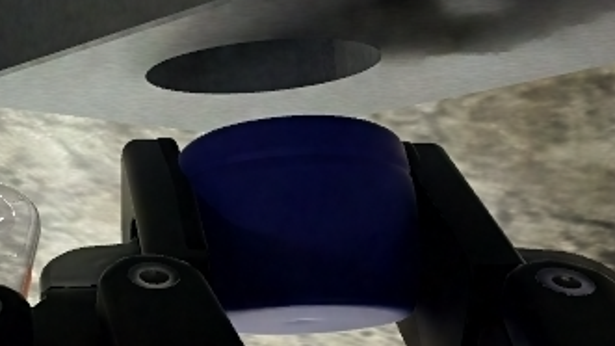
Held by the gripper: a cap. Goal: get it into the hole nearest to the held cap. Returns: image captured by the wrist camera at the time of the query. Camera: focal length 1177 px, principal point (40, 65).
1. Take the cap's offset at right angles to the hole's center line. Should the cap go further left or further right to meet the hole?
left
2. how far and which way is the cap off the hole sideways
2 mm right
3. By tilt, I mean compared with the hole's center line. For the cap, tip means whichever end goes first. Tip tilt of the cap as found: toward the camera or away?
As found, the tip is tilted 7.3° away from the camera.
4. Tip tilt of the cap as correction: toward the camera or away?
As correction, the tip should be tilted 7.3° toward the camera.
